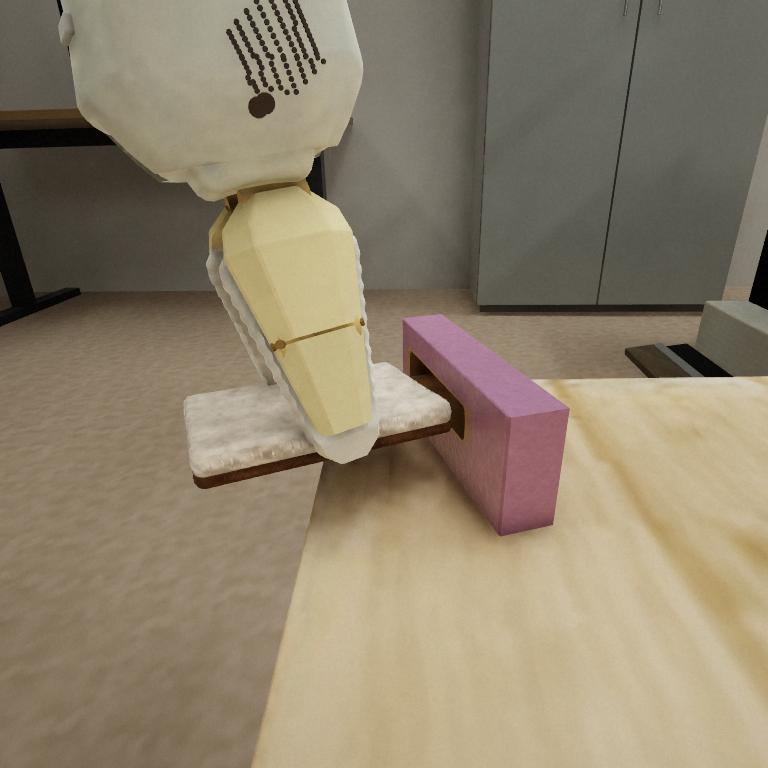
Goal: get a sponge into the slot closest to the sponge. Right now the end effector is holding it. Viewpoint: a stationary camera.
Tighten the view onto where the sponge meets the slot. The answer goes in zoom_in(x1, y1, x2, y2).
zoom_in(120, 210, 510, 600)
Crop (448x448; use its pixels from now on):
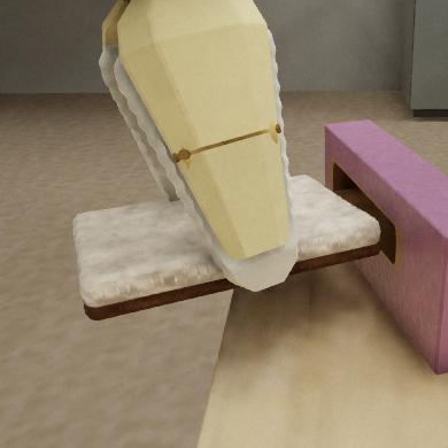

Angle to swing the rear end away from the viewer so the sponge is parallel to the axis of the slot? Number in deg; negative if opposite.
7

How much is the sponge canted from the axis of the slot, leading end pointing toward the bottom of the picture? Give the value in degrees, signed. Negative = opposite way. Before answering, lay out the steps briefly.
Leading end at (342, 209)
50 mm back along its center line: (228, 232)
If it were straight, that would be at (224, 226)
The difference has a component of 6.6 px toward the bottom of the picture
At about 2.53 px/mm, that's 6.6 / 2.53 = 2.6 mm
Its rear end leans asin(2.6 / 50) = 3° that way, so its leading end points toward the top of the picture
So: -3

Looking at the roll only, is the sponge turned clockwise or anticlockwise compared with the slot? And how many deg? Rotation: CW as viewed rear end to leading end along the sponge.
Anticlockwise, 6°

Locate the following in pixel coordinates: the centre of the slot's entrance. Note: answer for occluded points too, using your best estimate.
(360, 207)

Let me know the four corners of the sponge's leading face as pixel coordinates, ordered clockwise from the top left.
(309, 174), (384, 219), (384, 252), (310, 201)

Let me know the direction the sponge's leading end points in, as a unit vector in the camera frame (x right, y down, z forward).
[0.92, -0.17, 0.35]

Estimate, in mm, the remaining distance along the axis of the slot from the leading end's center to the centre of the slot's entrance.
7.9 mm

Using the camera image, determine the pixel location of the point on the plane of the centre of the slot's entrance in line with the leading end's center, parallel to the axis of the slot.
(360, 206)

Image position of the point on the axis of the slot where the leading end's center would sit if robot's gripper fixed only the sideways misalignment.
(342, 209)
